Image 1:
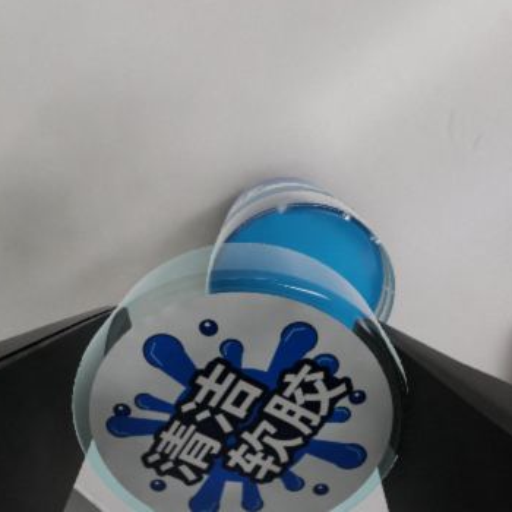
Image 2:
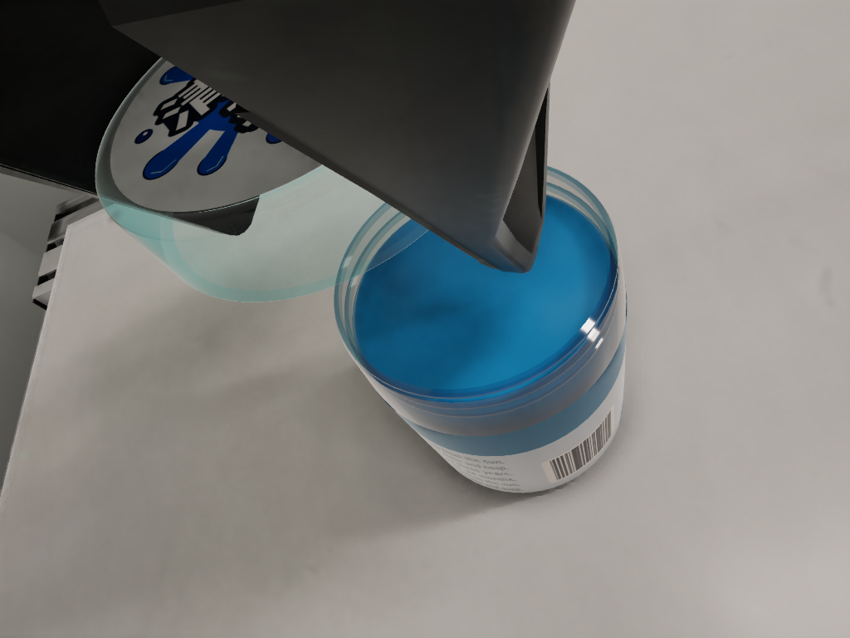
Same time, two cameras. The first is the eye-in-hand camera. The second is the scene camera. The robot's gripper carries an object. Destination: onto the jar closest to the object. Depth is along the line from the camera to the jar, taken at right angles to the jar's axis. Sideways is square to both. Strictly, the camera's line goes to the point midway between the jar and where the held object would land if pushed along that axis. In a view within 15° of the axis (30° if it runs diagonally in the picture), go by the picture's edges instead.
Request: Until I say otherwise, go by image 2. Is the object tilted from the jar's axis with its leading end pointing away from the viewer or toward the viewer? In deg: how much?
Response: 1 degree toward

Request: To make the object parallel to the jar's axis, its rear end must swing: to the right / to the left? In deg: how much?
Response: 0 degrees

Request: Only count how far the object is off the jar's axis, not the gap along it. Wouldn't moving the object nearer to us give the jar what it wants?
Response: Yes

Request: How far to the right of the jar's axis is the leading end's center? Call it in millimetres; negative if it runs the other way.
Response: -14.7

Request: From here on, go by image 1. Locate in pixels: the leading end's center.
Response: [245, 374]

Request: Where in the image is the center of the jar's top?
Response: [301, 298]

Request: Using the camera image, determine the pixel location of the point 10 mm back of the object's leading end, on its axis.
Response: [243, 406]

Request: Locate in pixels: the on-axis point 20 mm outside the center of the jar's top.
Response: [310, 331]

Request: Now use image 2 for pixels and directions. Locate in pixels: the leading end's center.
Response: [320, 147]

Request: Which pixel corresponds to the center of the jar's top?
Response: [464, 261]

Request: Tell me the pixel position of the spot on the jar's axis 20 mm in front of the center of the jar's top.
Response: [437, 197]

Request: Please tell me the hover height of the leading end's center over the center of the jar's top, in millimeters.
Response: 34.1

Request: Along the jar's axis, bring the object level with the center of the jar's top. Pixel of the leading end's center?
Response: [390, 262]

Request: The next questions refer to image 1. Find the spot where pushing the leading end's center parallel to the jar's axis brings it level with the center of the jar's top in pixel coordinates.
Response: [248, 306]

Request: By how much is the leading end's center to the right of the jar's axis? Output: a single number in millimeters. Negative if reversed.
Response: -17.7

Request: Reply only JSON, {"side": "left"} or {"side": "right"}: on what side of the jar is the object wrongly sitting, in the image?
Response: {"side": "left"}
